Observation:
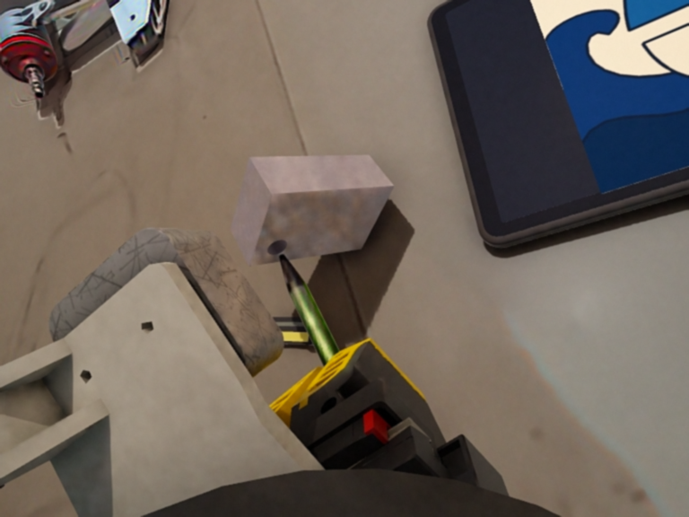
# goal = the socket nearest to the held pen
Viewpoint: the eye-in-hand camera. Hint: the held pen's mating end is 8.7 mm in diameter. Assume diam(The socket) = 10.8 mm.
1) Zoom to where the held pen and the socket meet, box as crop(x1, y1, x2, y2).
crop(240, 220, 340, 320)
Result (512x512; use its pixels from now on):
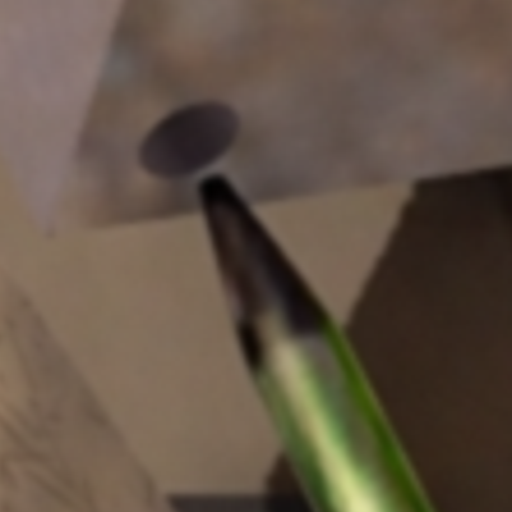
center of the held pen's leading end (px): (207, 175)
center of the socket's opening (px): (189, 140)
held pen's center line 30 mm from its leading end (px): (329, 420)
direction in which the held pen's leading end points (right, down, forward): [-0.44, -0.77, 0.46]
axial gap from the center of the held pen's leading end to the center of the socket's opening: 5 mm
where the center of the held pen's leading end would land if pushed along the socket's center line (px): (188, 142)
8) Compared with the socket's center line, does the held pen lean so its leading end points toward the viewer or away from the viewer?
toward
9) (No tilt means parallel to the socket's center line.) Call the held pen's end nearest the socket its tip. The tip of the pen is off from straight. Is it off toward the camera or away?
toward
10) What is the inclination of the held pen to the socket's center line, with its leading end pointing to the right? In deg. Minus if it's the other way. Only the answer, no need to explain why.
3
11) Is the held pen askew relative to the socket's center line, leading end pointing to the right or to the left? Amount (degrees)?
right, 3°
